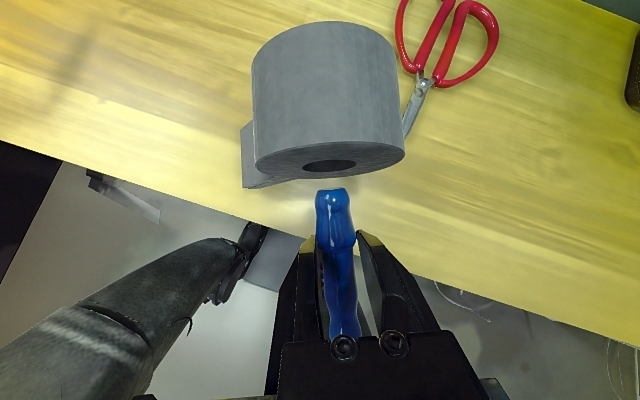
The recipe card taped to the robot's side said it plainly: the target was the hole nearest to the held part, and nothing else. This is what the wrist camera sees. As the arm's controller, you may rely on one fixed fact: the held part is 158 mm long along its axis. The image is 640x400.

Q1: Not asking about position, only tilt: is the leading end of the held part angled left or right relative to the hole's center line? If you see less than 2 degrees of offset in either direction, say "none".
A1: none
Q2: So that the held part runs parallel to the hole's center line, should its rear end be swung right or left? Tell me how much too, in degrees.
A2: Left, 1 degree
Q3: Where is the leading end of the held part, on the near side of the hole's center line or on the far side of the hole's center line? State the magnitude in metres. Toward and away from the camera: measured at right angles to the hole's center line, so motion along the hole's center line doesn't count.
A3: Hard to tell from this view: probably between 0.0040 m to the near side and 0.0070 m to the far side. A closer look or another angle would help.
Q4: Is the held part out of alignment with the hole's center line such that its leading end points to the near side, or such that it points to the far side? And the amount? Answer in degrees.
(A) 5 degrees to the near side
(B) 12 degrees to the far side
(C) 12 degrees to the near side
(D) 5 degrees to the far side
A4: C
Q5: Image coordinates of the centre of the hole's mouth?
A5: [329, 166]
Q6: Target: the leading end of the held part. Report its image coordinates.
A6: [330, 188]
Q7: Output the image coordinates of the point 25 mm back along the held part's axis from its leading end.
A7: [335, 234]
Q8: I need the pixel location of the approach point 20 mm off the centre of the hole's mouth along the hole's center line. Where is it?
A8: [332, 205]
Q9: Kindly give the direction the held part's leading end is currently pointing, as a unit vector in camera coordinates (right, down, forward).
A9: [-0.10, -0.99, -0.14]
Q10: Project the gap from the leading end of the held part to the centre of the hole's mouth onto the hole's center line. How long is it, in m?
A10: 0.0108 m
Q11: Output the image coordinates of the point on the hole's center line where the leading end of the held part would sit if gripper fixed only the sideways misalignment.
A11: [330, 187]
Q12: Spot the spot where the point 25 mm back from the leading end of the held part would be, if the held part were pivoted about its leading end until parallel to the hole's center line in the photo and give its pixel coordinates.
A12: [334, 236]
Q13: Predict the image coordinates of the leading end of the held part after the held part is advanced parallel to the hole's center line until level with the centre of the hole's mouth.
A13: [329, 168]
